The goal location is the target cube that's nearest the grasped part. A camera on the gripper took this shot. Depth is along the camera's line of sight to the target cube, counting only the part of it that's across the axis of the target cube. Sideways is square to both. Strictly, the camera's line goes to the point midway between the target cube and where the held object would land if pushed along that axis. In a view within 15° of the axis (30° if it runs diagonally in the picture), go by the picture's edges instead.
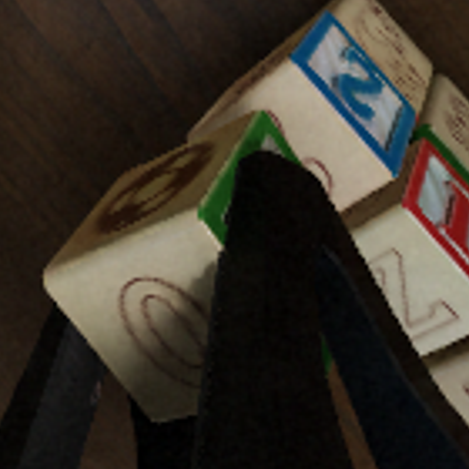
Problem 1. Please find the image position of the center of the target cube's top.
[283, 160]
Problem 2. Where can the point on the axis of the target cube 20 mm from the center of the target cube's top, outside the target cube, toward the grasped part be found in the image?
[250, 215]
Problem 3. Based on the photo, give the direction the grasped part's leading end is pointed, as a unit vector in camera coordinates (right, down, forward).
[0.34, -0.45, 0.83]
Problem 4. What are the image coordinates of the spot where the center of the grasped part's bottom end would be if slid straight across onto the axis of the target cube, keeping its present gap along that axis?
[252, 211]
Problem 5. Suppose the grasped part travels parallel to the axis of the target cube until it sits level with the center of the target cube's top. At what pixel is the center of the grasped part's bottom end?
[271, 158]
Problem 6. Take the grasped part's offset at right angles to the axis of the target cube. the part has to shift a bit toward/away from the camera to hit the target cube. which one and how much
toward, 1.2 mm
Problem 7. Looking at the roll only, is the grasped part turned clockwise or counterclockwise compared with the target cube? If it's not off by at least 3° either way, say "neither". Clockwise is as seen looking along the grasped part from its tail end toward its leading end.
Clockwise
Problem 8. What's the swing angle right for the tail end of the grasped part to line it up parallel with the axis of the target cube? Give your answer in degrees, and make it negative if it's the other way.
-3
